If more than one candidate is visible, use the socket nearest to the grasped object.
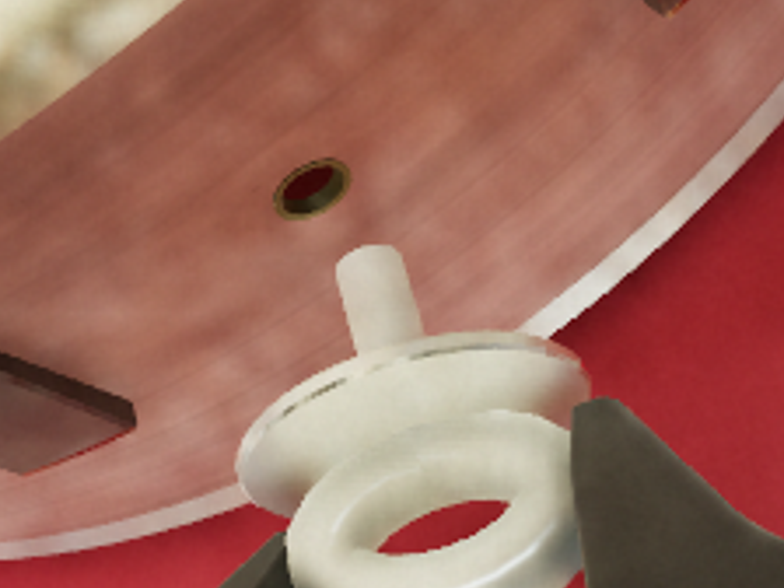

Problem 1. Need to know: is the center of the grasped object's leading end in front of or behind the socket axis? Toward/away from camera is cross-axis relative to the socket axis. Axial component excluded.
In front

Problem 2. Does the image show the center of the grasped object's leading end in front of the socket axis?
Yes

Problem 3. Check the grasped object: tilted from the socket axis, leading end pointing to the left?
No

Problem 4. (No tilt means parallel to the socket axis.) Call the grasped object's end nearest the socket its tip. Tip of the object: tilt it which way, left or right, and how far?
12° to the left
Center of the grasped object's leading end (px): (368, 265)
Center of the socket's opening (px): (313, 192)
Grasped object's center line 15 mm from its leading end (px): (414, 425)
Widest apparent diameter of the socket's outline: 67 px
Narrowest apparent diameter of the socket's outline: 38 px
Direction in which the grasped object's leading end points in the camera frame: [-0.26, -0.84, 0.48]
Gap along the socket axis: 14 mm
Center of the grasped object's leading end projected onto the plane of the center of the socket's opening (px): (296, 140)
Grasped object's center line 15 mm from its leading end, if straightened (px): (453, 412)
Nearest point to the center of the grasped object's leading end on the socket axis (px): (381, 310)
